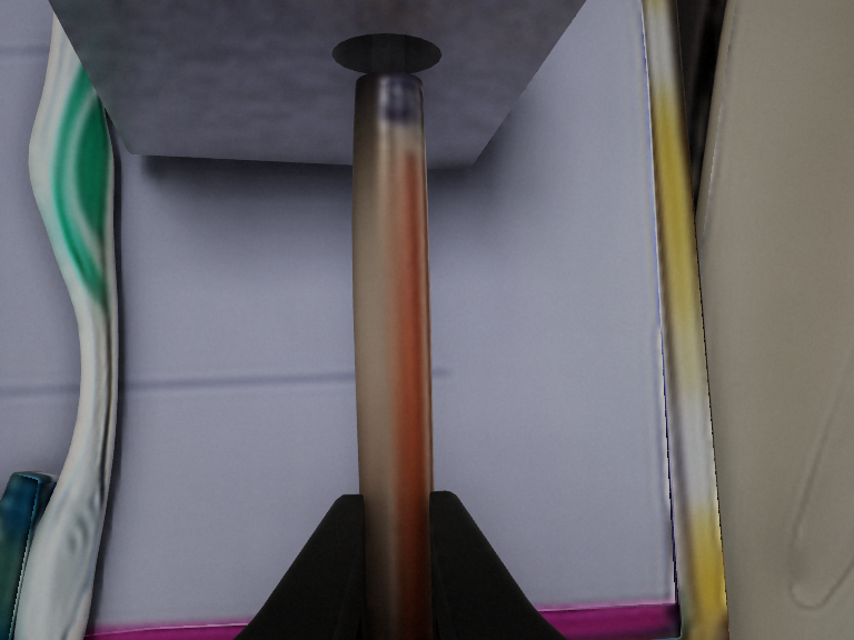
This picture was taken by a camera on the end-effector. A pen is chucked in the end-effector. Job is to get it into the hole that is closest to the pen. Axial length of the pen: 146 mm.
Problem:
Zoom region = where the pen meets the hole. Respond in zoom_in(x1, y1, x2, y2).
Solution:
zoom_in(240, 0, 610, 370)
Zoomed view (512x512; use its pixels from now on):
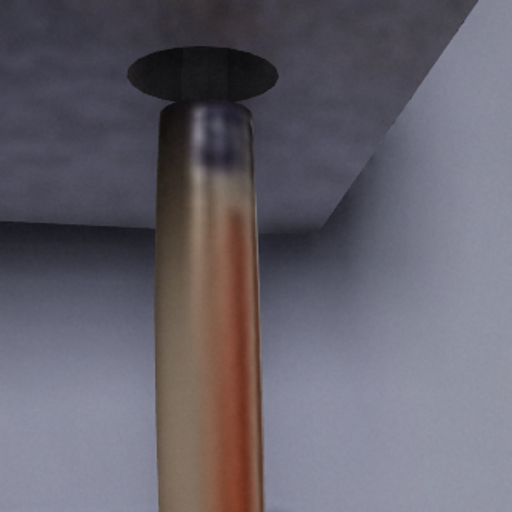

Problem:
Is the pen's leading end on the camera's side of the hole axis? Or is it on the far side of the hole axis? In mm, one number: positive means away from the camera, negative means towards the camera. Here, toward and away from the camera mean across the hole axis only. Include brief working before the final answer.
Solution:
Leading end at (205, 115), hole at (202, 76)
Gap along the axis ≈ 3.2 mm
Pushed straight in, it lands at (205, 84)
Its miss has a component of 7.9 px away from the camera
Scale that way ≈ 4.23 px/mm
Offset = 7.9 / 4.23 = 1.9 mm
Answer: 1.9

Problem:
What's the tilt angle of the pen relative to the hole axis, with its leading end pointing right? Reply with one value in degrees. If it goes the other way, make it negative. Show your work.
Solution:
Leading end at (205, 115)
30 mm back along its center line: (211, 409)
If it were straight, that would be at (203, 410)
The difference has a component of 7.7 px right
At about 10.34 px/mm, that's 7.7 / 10.34 = 0.7 mm
Its tail end leans asin(0.7 / 30) = 1° that way, so its leading end points left
Answer: -1

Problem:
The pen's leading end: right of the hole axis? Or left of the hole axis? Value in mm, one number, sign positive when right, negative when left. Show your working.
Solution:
Leading end at (205, 115), hole at (202, 76)
Gap along the axis ≈ 3.2 mm
Pushed straight in, it lands at (205, 84)
Its miss has a component of 3.1 px right
Scale that way ≈ 10.03 px/mm
Offset = 3.1 / 10.03 = 0.3 mm
Answer: 0.3

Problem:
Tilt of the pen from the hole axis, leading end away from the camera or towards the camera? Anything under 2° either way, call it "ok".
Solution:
ok

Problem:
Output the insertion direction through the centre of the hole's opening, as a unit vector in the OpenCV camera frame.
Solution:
[0.00, -0.99, 0.13]

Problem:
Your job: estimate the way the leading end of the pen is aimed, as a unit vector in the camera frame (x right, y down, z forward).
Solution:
[-0.02, -0.99, 0.15]
